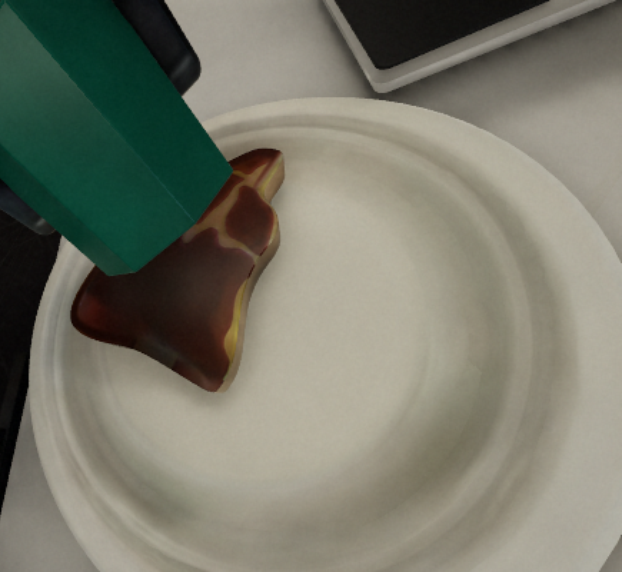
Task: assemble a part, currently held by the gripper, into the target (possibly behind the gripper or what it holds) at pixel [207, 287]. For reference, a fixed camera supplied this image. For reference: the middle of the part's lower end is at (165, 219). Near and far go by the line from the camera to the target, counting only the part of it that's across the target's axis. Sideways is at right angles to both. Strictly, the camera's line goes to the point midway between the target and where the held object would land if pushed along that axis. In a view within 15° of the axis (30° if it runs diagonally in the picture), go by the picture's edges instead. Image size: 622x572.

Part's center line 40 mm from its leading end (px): (29, 68)
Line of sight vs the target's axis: 29°
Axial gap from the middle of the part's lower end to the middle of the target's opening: 23.2 mm
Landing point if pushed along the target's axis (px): (197, 260)
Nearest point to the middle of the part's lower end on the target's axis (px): (175, 251)
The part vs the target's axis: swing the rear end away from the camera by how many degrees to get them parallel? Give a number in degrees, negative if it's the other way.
-32
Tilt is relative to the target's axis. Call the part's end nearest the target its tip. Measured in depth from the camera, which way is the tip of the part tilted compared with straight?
Toward the camera
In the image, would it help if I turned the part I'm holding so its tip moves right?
No
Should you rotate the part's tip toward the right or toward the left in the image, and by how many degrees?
Toward the left, 3°
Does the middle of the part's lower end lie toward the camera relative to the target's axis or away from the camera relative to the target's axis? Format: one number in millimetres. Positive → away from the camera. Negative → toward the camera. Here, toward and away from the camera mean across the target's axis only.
9.8
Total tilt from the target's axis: 32°
